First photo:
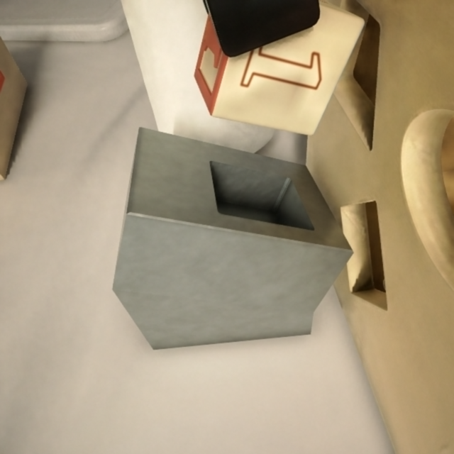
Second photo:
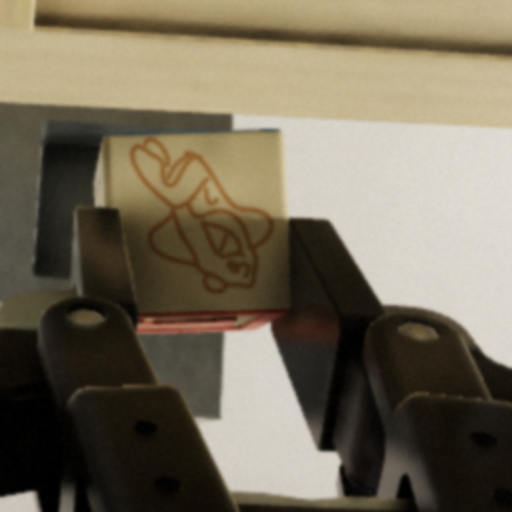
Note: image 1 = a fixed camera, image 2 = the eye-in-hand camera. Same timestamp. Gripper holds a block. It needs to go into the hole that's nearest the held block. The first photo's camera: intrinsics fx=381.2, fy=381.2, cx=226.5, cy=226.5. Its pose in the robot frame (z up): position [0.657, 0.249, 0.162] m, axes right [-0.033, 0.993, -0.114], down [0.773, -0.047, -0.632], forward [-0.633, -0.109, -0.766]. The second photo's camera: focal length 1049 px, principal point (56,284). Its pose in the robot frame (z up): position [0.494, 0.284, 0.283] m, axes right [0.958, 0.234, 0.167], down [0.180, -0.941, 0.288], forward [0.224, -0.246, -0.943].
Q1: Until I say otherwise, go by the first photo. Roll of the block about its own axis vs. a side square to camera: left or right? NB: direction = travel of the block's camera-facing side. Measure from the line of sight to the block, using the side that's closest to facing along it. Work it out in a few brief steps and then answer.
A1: Across its leading end, its midline runs from (200,95) to (295,115)
Square to the camera, that would run from (200,89) to (299,122)
So it's rolled about 21° right
=> right

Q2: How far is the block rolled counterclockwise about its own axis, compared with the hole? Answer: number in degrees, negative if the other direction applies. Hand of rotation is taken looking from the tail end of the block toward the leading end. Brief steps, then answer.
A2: Across its leading end, its midline runs from (200,95) to (295,115)
Matched to the hole, that would run from (199,93) to (297,117)
So it's rolled about 5° counterclockwise
=> 5

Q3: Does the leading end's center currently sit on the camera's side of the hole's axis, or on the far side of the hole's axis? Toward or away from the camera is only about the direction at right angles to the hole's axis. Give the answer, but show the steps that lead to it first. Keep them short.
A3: The first photo: leading end at (250,105), hole at (259,193)
The second photo: leading end at (175,253), hole at (116,202)
Let g be the gap along the axis, d the offset away from the first photo's camera, and s the offset to the right in the first photo
s ≈ -13.2 mm
In the first photo it looks 22.4 mm out along the axis: 0.88 g + 0.48 d + 0.02 s = 22.4
In the second photo it looks 13.4 mm across the axis (right is positive): -0.99 d + 0.12 s = 13.4
Solving: g = 34.0 mm, d = -15.1 mm
=> camera's side

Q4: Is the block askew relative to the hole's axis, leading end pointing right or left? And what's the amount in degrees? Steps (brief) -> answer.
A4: Leading end at (250,105)
10 mm back along its center line: (261,71)
If it were straight, that would be at (262,71)
The difference has a component of 0.9 px left
At about 3.61 px/mm, that's 0.9 / 3.61 = 0.2 mm
Its tail end leans asin(0.2 / 10) = 1° that way, so its leading end points right
=> right, 1 deg

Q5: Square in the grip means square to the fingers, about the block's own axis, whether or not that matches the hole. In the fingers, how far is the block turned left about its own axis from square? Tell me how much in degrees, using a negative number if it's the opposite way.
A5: -4
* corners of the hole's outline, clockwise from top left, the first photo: (209,160), (290,178), (315,231), (217,213)
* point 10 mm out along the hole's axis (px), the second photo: (119,191)
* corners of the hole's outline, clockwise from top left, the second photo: (42,119), (198,129), (191,286), (31,276)
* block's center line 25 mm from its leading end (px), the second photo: (193,228)
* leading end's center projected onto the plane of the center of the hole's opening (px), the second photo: (155,282)
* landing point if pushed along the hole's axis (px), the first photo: (217,199)

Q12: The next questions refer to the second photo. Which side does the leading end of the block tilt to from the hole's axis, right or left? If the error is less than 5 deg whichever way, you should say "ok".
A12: ok

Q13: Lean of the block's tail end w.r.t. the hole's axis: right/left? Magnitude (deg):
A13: 0 deg
